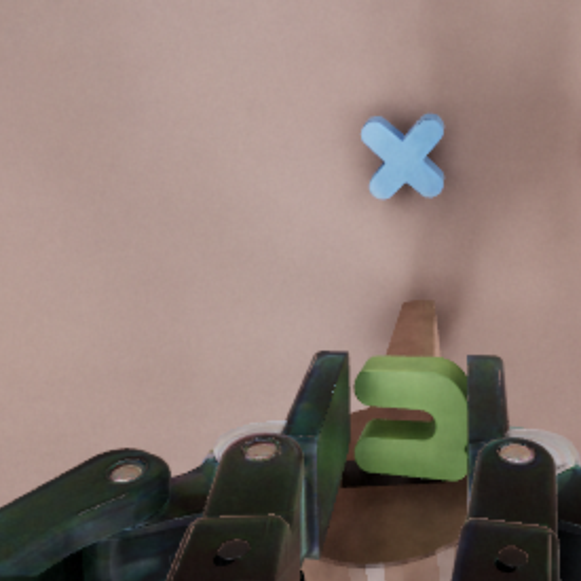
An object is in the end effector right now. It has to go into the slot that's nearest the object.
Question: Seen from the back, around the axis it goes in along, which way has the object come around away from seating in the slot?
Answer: Clockwise
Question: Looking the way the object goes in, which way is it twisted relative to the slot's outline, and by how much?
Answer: Clockwise, 5°
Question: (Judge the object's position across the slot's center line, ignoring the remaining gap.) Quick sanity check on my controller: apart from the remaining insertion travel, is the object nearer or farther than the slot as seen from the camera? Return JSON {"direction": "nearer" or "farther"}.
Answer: {"direction": "nearer"}
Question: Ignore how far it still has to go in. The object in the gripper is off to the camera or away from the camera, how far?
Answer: To the camera, 8.3 mm.
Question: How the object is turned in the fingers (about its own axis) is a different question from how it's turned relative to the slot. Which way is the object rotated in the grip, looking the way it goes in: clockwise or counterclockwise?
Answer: clockwise
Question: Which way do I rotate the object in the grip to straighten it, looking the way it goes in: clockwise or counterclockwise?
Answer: counterclockwise
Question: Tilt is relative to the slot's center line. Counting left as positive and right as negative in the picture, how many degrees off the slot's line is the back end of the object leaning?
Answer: -5°
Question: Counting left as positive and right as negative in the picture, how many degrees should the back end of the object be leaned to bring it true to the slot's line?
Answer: 5°
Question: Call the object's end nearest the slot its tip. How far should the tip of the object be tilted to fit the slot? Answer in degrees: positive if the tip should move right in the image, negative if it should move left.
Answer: +5°
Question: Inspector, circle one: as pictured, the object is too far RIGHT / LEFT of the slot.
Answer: Right
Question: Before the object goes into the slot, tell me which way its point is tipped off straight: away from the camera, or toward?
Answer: Toward
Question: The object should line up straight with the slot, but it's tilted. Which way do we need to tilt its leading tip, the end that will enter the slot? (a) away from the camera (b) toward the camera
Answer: a
